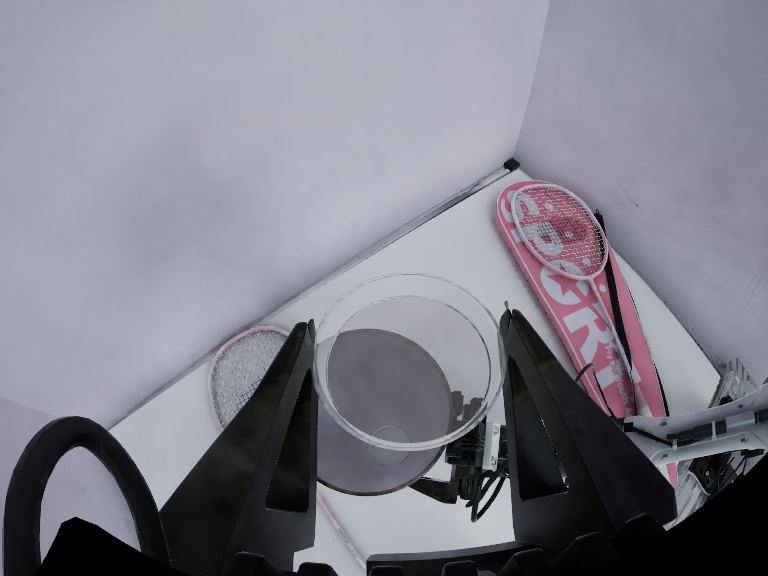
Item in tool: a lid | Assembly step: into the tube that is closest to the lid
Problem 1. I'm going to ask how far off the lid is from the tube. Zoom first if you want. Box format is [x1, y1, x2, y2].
[250, 210, 600, 560]
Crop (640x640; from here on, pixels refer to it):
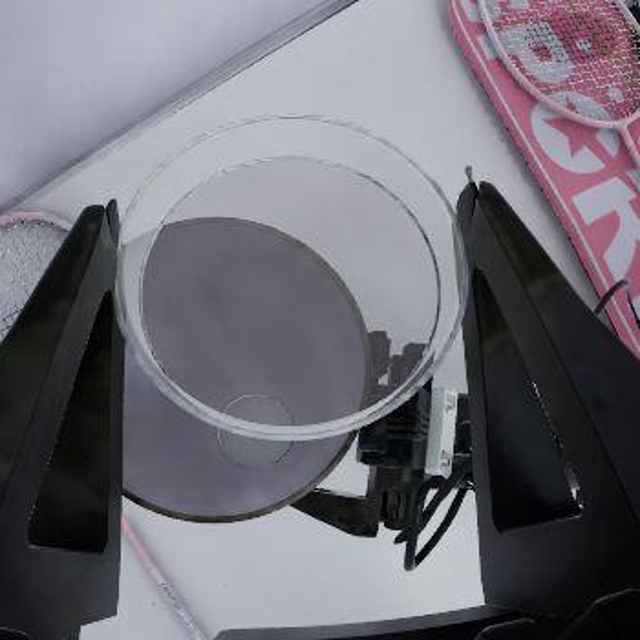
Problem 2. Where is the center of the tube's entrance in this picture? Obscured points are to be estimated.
[210, 364]
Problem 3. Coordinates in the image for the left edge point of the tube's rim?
[62, 359]
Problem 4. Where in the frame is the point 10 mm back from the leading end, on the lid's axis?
[289, 264]
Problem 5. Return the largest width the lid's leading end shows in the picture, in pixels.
302
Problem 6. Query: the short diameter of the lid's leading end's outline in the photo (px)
278
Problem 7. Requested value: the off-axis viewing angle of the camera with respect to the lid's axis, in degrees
22
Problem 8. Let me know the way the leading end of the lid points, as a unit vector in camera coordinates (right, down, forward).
[0.06, 0.58, 0.81]
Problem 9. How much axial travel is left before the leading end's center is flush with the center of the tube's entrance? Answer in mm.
Unclear when looking along the axis: about 0 to 10 mm. A side view would settle it.
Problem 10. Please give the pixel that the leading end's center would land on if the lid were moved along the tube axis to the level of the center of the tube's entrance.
[289, 290]
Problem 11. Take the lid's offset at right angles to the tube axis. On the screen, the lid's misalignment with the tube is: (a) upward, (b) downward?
(a) upward
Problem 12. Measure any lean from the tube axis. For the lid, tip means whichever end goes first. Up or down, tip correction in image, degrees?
Up 6°
